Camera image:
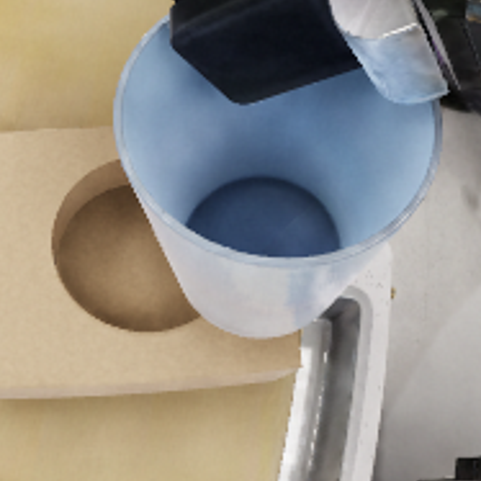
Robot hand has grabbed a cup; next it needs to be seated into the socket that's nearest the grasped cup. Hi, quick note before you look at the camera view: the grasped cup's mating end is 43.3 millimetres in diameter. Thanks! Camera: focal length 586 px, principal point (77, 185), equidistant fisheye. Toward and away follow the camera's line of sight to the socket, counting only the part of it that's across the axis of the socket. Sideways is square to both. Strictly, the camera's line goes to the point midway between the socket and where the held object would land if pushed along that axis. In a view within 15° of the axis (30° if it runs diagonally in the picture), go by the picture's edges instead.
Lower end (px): (260, 253)
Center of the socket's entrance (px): (145, 239)
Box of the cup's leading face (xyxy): [175, 176, 344, 339]
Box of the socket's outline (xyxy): [51, 155, 238, 332]
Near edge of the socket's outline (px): (104, 322)
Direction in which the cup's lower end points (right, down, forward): [0.24, 0.43, 0.87]
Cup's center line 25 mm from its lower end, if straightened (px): (289, 212)
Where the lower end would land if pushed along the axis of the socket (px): (256, 259)

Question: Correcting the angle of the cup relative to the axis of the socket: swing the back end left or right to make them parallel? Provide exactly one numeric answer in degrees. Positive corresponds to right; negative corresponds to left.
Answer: 10

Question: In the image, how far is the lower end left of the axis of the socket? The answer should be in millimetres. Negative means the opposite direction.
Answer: -27.2

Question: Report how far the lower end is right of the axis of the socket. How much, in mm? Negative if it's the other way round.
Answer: 27.2
